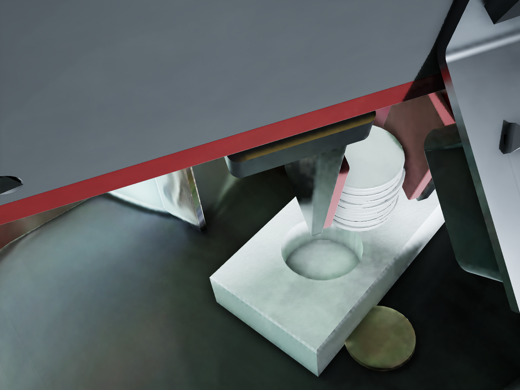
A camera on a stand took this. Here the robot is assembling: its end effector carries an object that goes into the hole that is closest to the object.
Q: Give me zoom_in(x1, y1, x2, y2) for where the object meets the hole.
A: zoom_in(240, 60, 520, 340)
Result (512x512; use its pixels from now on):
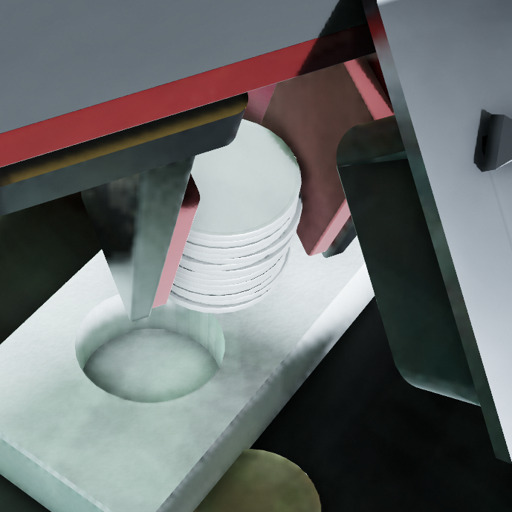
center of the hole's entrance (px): (149, 342)
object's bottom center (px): (213, 252)
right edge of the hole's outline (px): (224, 343)
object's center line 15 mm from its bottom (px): (219, 198)
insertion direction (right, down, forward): [0.11, 0.69, 0.71]
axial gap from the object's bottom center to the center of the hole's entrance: 20 mm
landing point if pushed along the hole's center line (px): (211, 326)

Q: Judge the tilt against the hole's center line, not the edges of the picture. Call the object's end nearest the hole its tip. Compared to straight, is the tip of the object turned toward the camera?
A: No

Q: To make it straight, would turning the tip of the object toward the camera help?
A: Yes

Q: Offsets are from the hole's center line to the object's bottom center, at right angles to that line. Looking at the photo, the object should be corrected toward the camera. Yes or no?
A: Yes

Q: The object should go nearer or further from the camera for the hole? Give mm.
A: Nearer, 4 mm.

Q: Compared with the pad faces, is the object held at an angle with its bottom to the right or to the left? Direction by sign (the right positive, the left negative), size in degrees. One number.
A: -1

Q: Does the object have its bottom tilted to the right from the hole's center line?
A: no

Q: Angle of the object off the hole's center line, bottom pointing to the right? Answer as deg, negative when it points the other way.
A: -2
